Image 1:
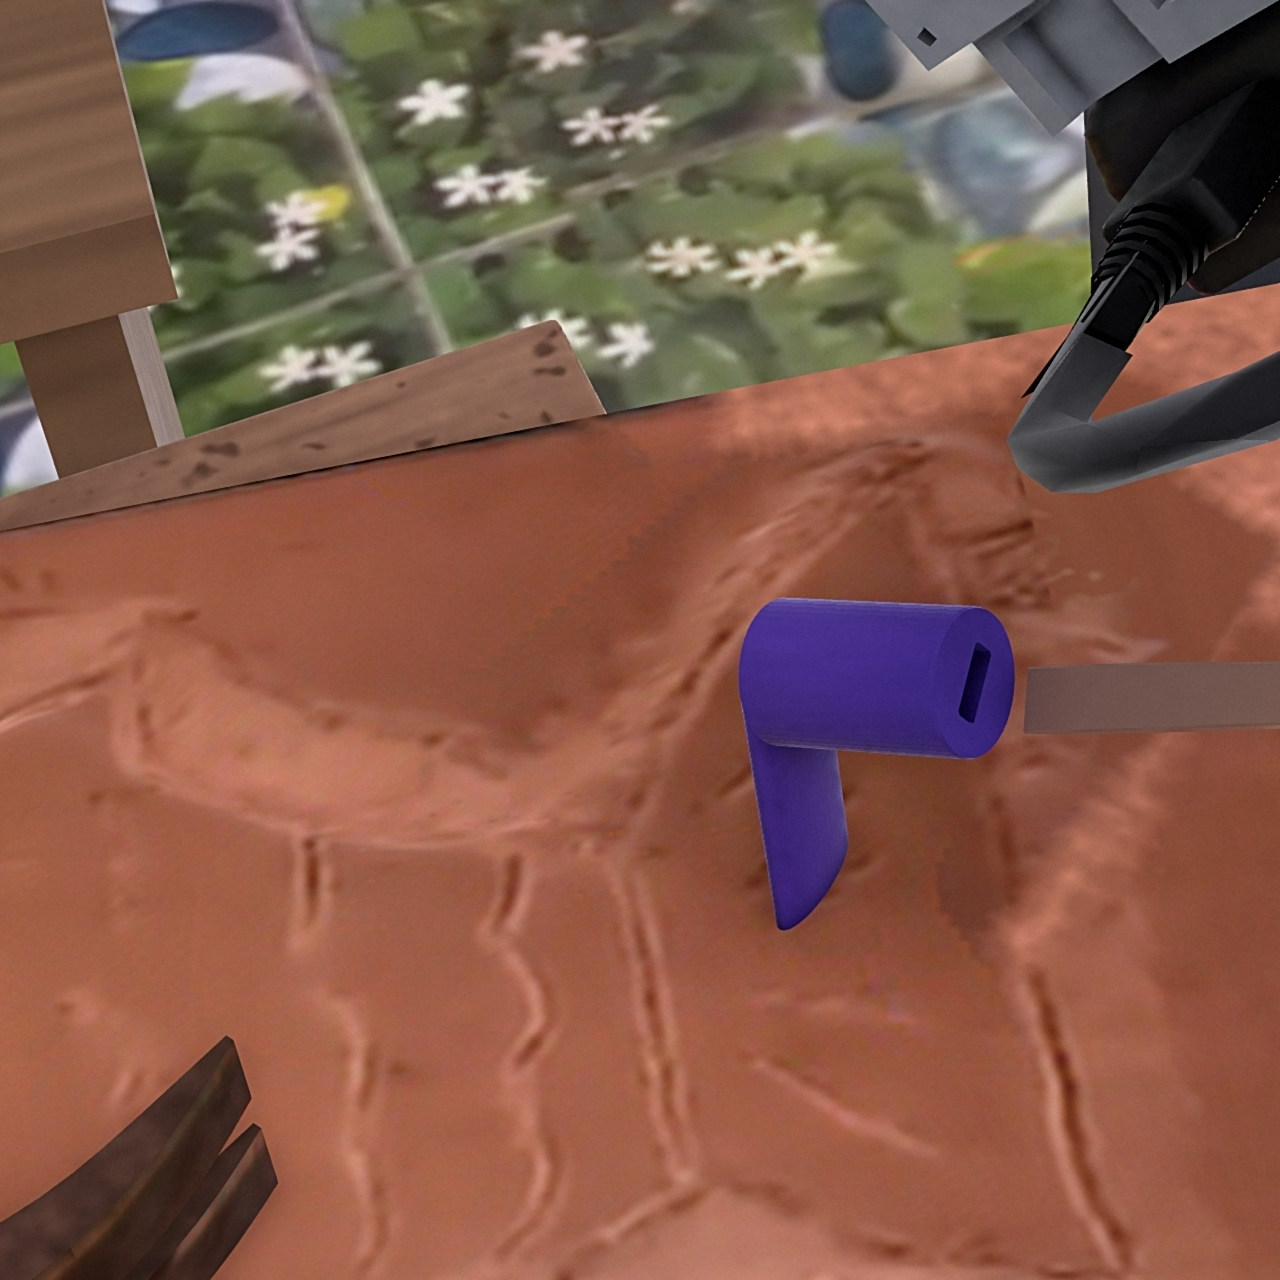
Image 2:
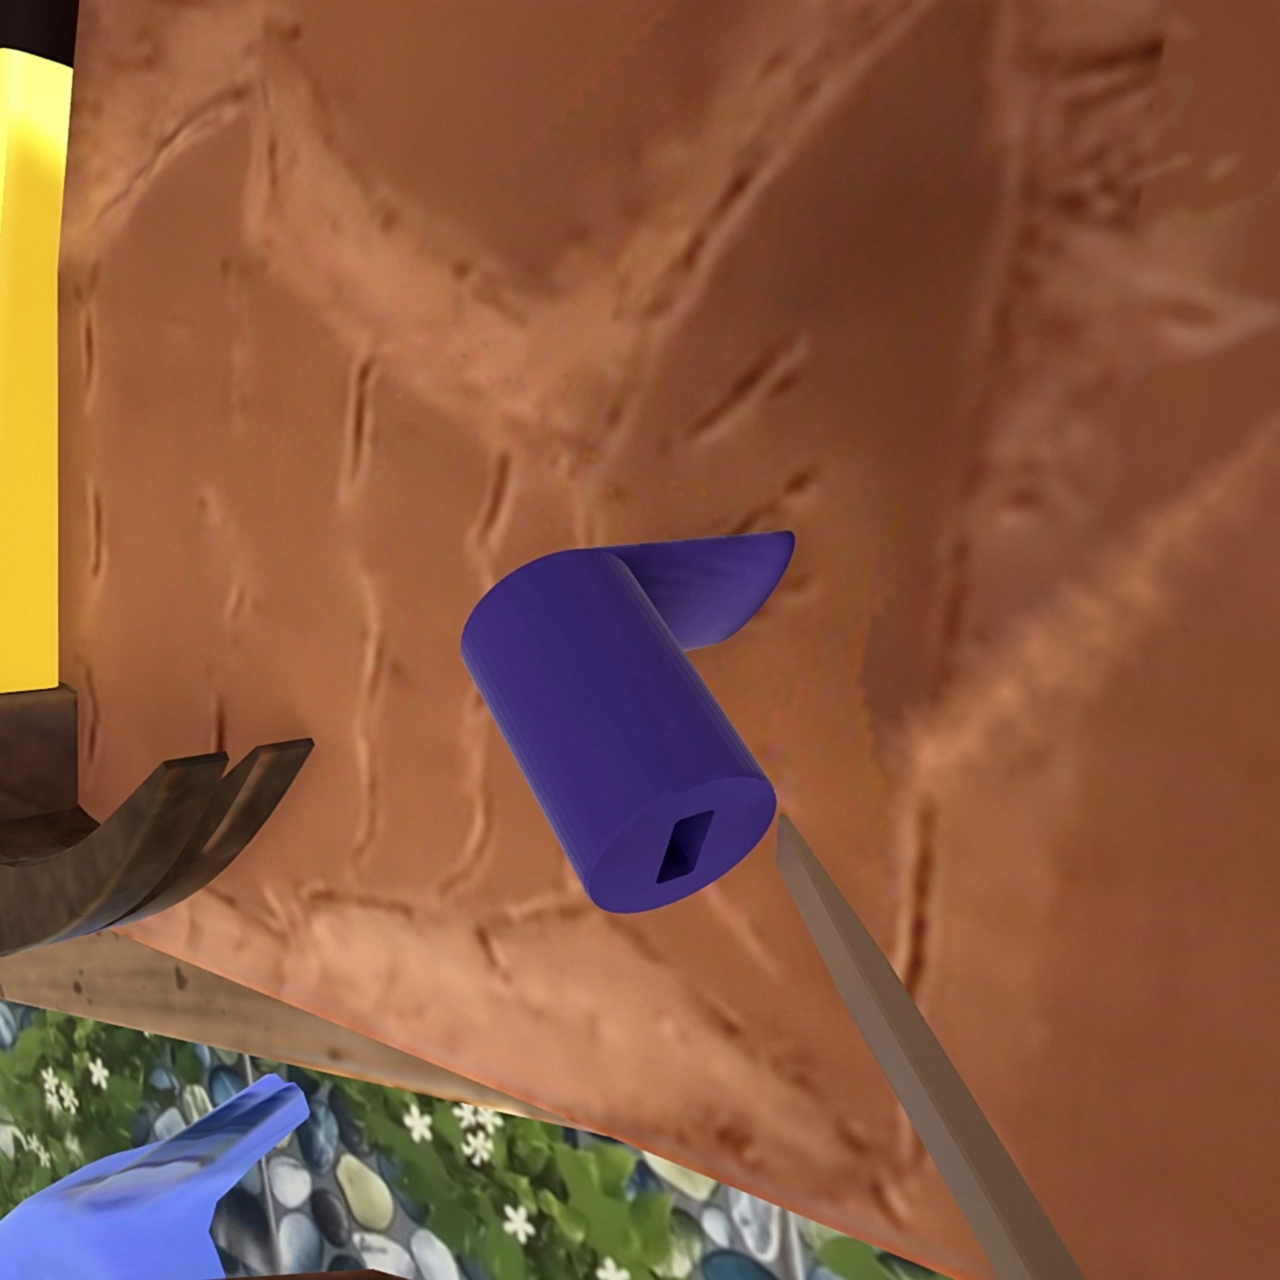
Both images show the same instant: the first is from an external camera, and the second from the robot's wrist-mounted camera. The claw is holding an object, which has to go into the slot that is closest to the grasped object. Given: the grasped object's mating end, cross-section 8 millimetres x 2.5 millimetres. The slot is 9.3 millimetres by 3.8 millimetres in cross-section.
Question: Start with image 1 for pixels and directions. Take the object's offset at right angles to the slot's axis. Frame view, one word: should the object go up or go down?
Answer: up
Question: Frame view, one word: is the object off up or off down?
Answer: down
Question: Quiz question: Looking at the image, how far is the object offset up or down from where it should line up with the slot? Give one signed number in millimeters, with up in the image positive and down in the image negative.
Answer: -2 mm
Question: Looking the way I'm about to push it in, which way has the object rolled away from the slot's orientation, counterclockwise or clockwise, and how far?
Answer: Counterclockwise, 12.8°.
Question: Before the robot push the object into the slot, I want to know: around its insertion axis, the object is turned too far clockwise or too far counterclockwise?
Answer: Too far counterclockwise
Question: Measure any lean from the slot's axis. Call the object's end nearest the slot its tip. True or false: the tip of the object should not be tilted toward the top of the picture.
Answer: False
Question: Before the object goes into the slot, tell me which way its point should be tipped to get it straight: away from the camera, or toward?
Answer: Toward
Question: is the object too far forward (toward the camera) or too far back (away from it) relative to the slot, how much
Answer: too far back, 8 mm
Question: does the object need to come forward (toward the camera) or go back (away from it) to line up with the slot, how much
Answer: forward, 8 mm
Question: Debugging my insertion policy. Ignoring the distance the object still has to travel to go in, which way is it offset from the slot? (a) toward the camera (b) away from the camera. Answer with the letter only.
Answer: b
